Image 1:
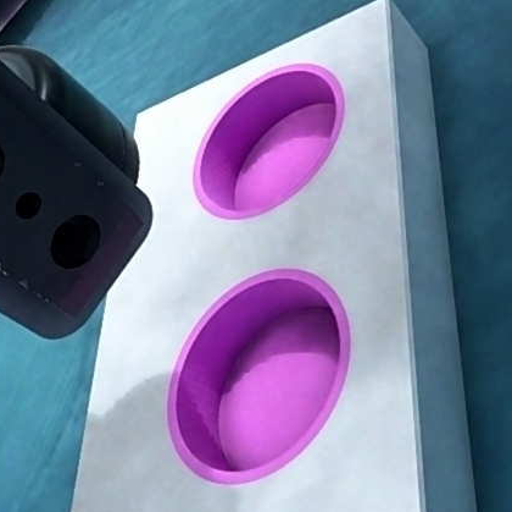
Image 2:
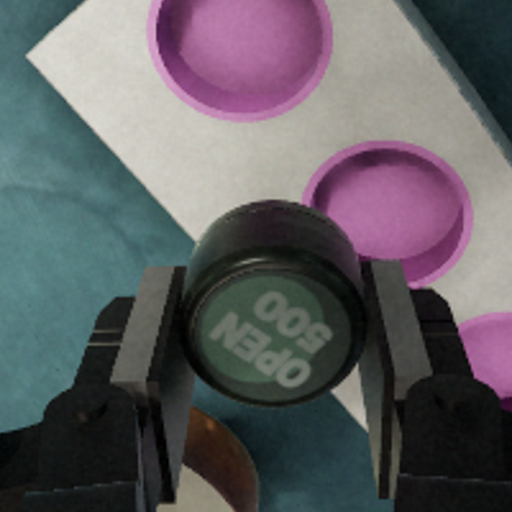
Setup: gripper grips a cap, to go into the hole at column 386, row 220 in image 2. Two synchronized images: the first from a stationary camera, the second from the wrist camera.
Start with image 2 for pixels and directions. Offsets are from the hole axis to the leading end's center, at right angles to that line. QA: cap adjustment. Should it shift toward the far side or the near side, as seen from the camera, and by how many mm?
Far side, 4.3 mm
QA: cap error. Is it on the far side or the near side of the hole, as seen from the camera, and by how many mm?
Near side, 4.3 mm
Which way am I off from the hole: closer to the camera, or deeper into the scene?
Closer to the camera.
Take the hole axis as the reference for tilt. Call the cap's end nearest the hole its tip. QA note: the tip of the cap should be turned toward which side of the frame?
Right
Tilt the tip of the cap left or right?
Right
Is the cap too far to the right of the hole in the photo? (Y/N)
N
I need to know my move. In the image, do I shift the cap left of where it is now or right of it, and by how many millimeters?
Right of it, 19.2 mm
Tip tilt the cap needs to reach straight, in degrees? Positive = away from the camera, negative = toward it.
-4°
